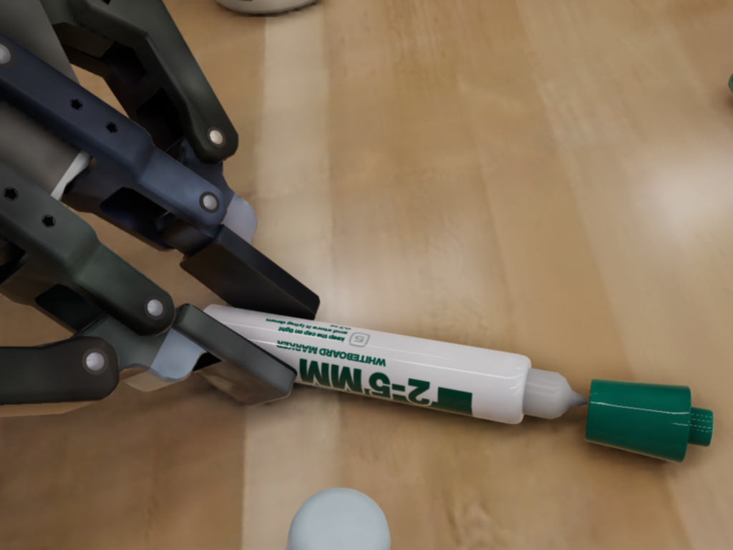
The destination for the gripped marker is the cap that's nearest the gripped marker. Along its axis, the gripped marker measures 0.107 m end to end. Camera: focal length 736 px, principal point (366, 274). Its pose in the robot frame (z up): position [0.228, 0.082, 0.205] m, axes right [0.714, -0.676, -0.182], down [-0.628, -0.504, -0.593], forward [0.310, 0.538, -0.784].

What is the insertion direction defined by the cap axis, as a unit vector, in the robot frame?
[0.51, -0.86, 0.00]

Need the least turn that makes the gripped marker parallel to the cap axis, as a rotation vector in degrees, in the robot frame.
[0, 0, 1]

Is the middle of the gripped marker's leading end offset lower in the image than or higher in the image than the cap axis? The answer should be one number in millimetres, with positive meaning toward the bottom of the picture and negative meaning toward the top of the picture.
-2

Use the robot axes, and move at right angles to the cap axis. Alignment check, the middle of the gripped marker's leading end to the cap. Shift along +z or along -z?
+z

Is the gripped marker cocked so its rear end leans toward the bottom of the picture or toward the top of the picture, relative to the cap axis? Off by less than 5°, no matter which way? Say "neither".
neither
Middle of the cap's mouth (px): (588, 409)
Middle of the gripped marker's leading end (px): (587, 401)
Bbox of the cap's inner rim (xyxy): [584, 381, 591, 437]
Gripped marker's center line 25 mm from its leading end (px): (486, 383)
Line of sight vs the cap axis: 90°
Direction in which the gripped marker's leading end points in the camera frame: [0.94, 0.13, -0.31]
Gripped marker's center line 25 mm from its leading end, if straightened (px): (486, 386)
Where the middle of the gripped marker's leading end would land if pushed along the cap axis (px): (588, 402)
